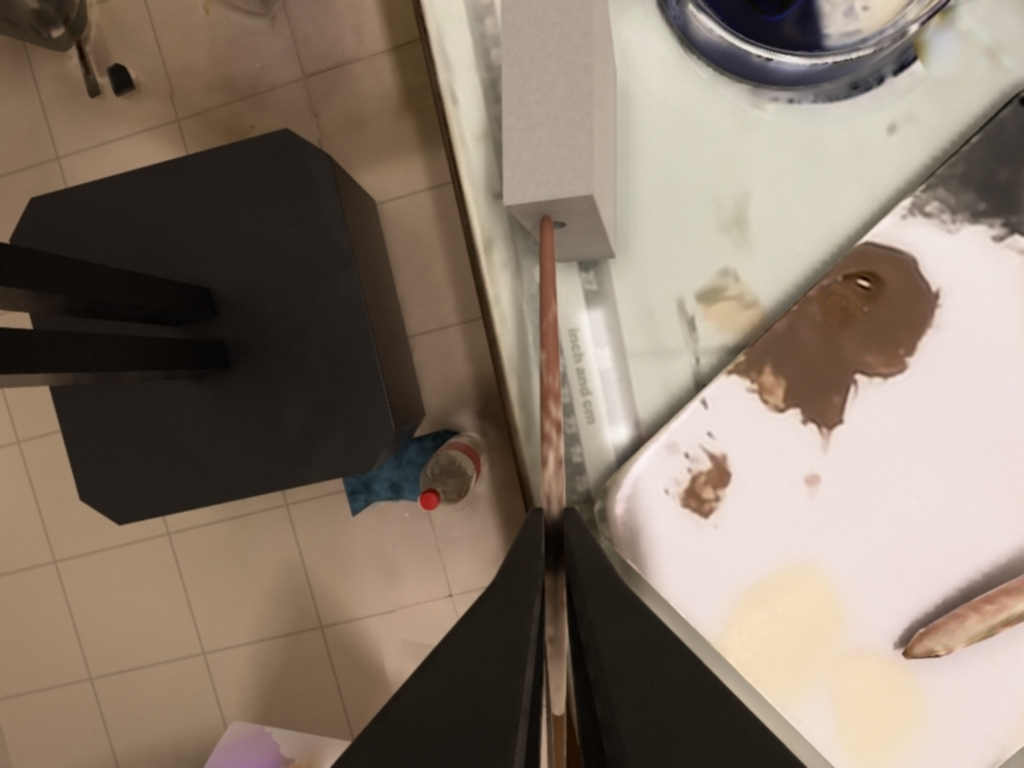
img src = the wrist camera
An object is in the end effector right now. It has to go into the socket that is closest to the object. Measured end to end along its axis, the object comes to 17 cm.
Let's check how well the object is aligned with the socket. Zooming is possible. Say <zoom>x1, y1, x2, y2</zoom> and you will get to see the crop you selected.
<zoom>440, 140, 640, 340</zoom>
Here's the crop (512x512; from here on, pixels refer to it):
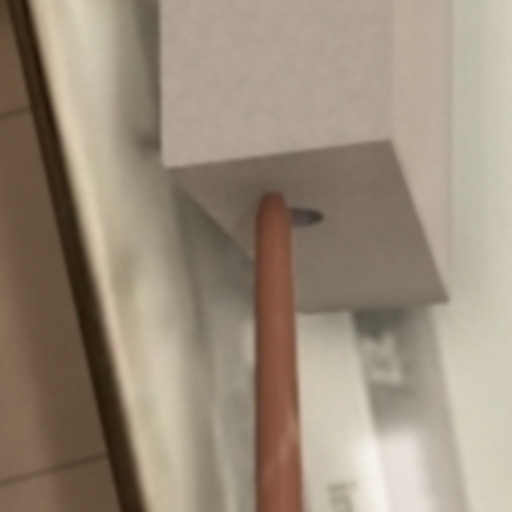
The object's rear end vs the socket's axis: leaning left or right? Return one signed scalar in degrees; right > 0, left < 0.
1
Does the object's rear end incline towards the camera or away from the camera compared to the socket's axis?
Away
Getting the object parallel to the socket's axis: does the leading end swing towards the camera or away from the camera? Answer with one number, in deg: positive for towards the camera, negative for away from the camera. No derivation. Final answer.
-8
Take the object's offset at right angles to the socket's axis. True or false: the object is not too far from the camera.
True
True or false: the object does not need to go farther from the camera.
False
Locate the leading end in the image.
(272, 194)
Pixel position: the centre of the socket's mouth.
(291, 218)
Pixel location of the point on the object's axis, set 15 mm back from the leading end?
(276, 375)
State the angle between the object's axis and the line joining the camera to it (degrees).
80
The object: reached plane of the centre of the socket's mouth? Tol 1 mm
Yes
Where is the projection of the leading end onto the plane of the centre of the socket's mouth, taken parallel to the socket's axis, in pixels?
(272, 191)
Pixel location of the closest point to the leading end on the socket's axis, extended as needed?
(291, 221)
